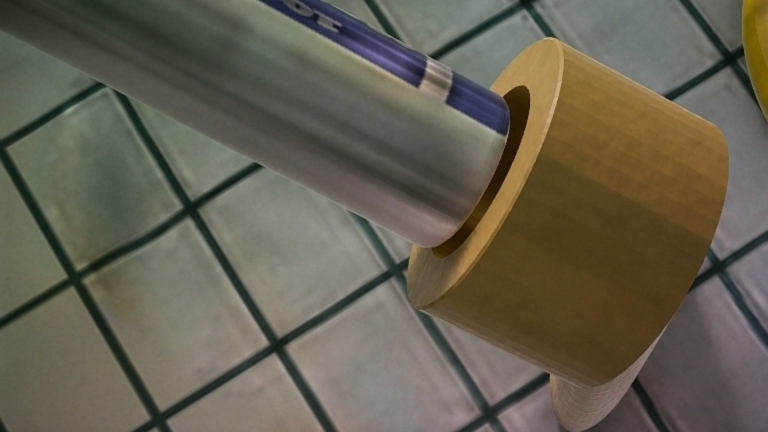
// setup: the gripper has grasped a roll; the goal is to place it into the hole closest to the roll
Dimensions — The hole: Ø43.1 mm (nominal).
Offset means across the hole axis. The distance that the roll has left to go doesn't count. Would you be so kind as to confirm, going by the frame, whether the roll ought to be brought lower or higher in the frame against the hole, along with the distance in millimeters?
Higher, 2.0 mm
